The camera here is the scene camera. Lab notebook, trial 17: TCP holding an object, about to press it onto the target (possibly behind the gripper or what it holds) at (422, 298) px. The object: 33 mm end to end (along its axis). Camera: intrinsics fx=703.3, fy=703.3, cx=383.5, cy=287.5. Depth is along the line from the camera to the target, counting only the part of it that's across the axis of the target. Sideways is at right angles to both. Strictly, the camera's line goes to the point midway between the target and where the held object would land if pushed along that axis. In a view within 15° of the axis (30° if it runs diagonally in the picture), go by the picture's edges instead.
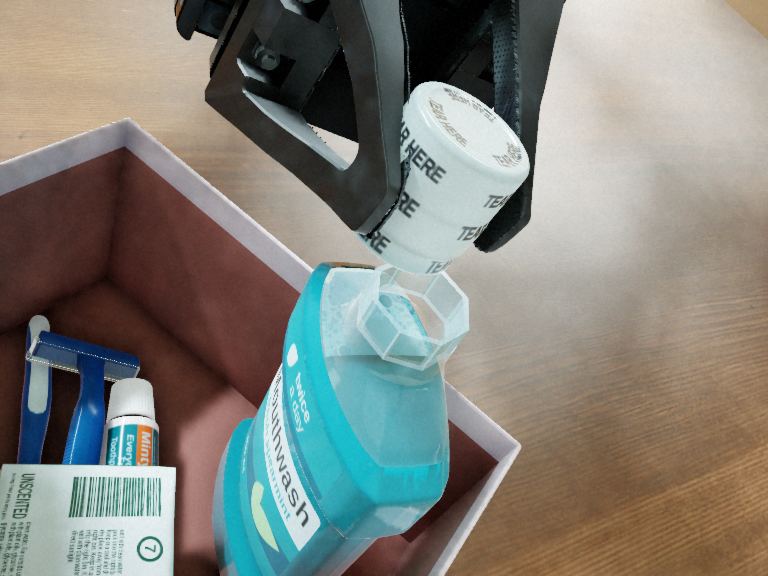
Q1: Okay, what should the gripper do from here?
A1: Tilt the object's top 7° left and 8° toward the camera, pivoting on its bottom. Move the object 14.4 mm right and 9.8 mm toward the camera. Then slide it straight on.

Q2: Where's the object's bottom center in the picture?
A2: (395, 227)

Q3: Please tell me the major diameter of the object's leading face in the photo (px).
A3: 130 px

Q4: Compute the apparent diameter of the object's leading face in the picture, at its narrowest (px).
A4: 69 px

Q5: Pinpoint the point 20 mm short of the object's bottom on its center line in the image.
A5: (442, 168)

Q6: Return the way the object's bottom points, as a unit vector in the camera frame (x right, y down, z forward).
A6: [-0.52, 0.62, 0.59]
